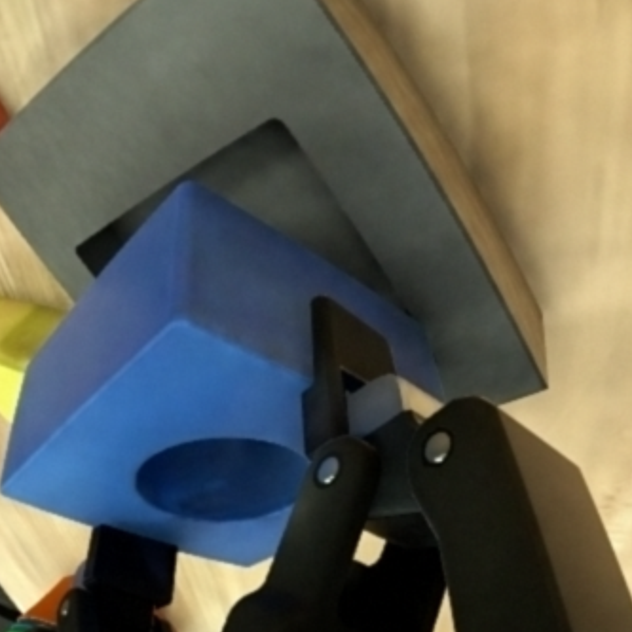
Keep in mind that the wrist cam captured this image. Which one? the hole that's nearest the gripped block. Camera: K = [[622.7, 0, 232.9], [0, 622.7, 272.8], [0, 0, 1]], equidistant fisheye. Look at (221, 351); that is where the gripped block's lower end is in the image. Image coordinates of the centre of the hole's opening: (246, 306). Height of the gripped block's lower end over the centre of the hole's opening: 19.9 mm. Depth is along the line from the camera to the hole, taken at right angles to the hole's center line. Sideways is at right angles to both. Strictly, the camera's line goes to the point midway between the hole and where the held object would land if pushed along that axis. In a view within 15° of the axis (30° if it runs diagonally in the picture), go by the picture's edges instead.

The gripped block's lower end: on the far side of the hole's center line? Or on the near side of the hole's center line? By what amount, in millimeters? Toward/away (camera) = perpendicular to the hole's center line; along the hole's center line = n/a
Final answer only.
0 mm

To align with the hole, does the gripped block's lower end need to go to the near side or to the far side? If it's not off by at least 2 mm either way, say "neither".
neither

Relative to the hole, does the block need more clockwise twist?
Yes.

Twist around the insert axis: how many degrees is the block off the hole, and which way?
12°, counterclockwise

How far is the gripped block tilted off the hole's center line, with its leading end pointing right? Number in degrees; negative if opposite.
-24

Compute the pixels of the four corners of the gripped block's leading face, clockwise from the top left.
(186, 171), (432, 328), (244, 459), (22, 368)

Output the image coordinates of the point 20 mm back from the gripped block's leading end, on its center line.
(223, 417)

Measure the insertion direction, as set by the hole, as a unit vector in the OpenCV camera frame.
[0.35, -0.50, 0.79]

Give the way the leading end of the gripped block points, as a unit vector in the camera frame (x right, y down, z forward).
[-0.03, -0.67, 0.74]

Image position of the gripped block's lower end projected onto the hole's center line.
(220, 349)

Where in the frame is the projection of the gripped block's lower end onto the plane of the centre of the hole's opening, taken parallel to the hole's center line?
(248, 308)

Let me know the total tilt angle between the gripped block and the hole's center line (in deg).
24
